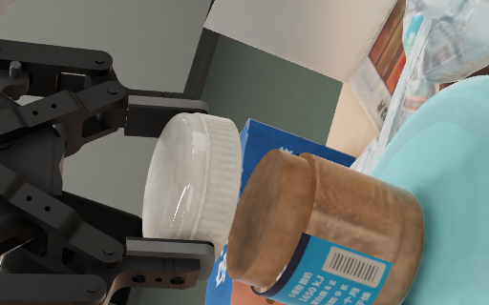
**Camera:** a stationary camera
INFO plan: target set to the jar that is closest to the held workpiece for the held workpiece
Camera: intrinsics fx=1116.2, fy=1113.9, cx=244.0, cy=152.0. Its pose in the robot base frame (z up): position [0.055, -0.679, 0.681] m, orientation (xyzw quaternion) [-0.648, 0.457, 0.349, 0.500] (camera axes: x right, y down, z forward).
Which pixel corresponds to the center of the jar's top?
[254, 213]
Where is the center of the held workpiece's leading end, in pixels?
[213, 194]
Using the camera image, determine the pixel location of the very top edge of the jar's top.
[276, 148]
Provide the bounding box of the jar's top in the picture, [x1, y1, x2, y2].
[226, 148, 284, 280]
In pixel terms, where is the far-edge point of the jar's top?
[236, 207]
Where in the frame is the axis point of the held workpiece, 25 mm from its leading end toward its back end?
[161, 185]
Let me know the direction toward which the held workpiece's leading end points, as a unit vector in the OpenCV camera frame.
[0.93, 0.18, 0.32]
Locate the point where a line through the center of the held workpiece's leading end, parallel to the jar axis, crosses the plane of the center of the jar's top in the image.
[251, 207]
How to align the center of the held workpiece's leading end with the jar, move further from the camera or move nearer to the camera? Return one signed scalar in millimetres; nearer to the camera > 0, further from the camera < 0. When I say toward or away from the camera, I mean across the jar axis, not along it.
8
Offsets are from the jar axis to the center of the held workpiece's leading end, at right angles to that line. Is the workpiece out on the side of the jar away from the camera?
Yes
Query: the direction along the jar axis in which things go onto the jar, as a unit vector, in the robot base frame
[0.00, 0.00, -1.00]
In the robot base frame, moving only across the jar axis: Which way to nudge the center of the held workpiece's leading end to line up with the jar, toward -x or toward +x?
-x
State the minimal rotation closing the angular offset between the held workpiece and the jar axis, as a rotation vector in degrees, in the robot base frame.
[-4, 9, 0]
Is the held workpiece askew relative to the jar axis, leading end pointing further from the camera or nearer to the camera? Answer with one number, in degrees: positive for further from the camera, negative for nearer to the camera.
4
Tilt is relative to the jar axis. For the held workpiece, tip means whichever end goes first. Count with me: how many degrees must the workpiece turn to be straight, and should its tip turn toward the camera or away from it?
4 degrees, toward the camera.
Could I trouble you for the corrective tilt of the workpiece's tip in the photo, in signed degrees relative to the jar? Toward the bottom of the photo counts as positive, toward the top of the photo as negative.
+9°
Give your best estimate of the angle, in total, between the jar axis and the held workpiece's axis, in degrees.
9°
